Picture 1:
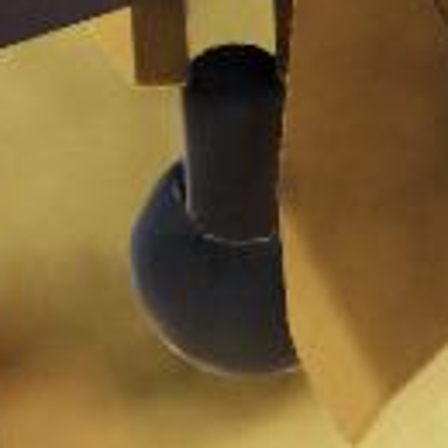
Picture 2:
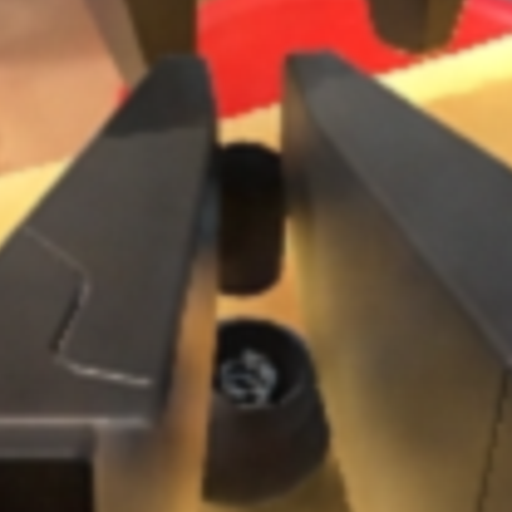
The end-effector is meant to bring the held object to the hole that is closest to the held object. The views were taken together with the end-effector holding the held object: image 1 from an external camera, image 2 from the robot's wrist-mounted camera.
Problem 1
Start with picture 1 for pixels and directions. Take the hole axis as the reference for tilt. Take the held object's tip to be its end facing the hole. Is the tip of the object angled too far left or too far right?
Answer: Too far left
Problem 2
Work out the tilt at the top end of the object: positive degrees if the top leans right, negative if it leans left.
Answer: +5°
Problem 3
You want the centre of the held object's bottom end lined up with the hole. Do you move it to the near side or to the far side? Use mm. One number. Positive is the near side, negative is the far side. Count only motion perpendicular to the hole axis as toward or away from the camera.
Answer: -9.0
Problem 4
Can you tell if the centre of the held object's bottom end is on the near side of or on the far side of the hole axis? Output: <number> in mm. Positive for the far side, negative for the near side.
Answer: -9.0
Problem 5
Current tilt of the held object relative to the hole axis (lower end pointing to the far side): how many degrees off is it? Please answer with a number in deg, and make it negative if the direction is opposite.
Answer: 3
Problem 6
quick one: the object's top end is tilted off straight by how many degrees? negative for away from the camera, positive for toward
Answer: +3°
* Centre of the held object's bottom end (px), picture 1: x=241, y=214
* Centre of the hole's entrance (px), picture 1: x=236, y=175
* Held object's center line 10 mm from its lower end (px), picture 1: x=235, y=101
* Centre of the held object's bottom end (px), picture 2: x=240, y=270
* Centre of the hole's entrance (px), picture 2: x=251, y=363
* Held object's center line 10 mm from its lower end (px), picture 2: x=244, y=189
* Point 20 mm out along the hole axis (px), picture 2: x=283, y=203
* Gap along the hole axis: 2.5 mm
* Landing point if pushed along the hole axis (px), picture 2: x=237, y=288
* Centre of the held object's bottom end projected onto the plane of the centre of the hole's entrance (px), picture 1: x=246, y=242
